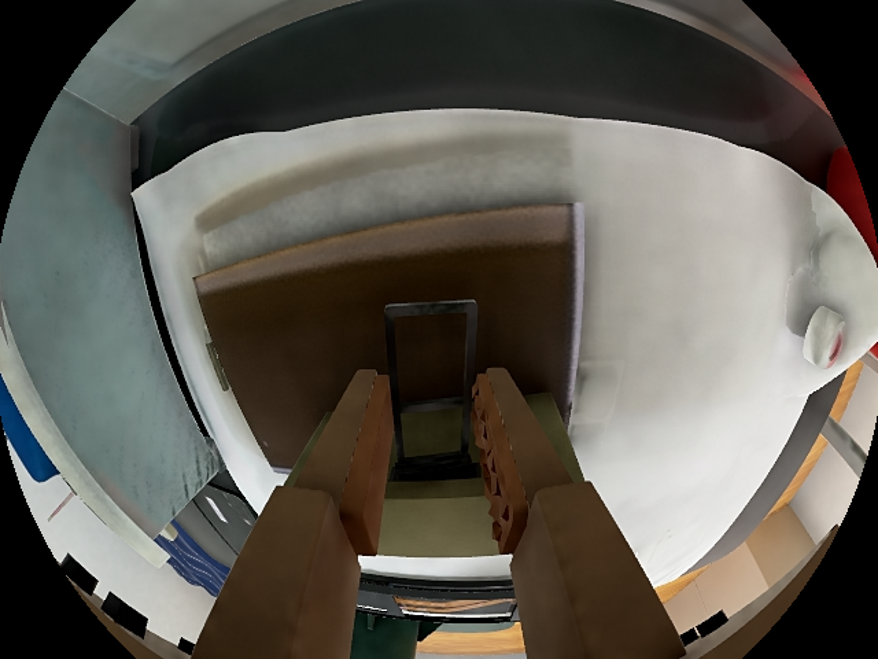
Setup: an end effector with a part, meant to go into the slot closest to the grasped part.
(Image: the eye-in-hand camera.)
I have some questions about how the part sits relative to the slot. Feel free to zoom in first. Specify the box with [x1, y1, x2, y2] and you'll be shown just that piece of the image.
[350, 270, 660, 580]
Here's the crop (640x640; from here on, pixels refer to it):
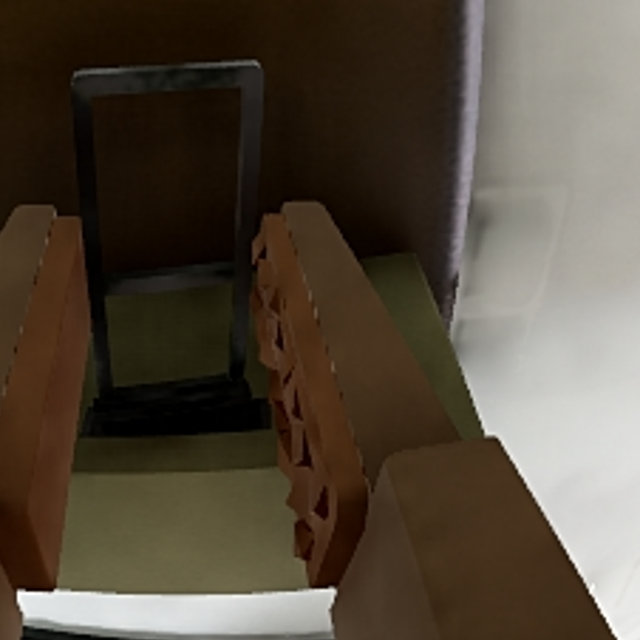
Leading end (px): (172, 407)
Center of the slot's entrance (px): (174, 419)
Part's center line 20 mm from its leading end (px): (171, 278)
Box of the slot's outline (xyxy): [88, 399, 261, 435]
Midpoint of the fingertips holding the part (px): (169, 263)
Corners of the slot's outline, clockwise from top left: (95, 408), (261, 399), (261, 428), (88, 435)
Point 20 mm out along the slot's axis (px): (142, 295)
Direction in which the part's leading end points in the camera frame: [0.00, 0.92, 0.39]
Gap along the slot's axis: 2.4 mm
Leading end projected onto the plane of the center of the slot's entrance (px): (175, 419)
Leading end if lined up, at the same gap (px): (171, 406)

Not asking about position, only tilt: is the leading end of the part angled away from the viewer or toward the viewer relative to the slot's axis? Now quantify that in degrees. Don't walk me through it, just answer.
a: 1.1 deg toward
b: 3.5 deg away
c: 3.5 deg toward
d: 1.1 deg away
b

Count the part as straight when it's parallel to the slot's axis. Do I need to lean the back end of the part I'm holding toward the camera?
No.

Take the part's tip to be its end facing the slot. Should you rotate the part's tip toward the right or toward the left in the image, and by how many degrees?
Toward the right, 9.1°

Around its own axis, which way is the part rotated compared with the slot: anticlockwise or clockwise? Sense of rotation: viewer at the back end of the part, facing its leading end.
Anticlockwise

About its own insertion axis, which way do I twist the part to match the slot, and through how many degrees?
Clockwise, through 15.3 degrees.

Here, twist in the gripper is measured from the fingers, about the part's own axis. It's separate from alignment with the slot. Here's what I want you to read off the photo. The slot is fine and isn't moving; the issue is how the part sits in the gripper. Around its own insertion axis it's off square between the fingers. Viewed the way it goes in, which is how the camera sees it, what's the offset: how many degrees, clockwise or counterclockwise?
9.3 degrees counterclockwise

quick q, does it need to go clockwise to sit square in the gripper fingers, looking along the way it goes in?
yes
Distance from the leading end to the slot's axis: 0.2 mm
